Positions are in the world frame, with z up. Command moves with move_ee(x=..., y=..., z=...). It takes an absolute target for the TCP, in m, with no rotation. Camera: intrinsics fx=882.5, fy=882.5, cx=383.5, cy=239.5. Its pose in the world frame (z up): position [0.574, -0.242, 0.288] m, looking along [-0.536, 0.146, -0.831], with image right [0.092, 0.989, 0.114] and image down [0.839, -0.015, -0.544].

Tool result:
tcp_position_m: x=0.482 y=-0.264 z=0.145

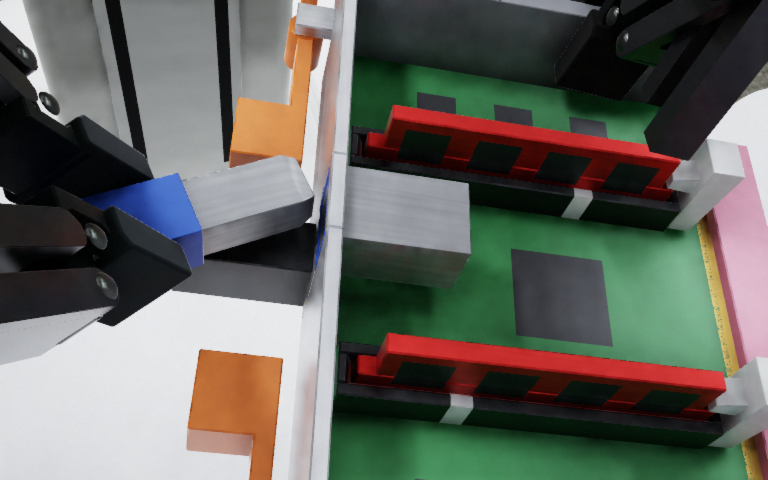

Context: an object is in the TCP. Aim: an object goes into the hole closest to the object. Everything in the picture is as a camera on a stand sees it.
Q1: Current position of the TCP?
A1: x=0.482 y=-0.264 z=0.145

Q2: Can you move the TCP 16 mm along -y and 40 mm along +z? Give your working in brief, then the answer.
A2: Now at x=0.482 y=-0.264 z=0.145
Move by x=0.000 y=-0.016 z=0.040
x: 0.482 + 0.000 = 0.482
y: -0.264 - 0.016 = -0.280
z: 0.145 + 0.040 = 0.185
Answer: move_ee(x=0.482, y=-0.280, z=0.185)
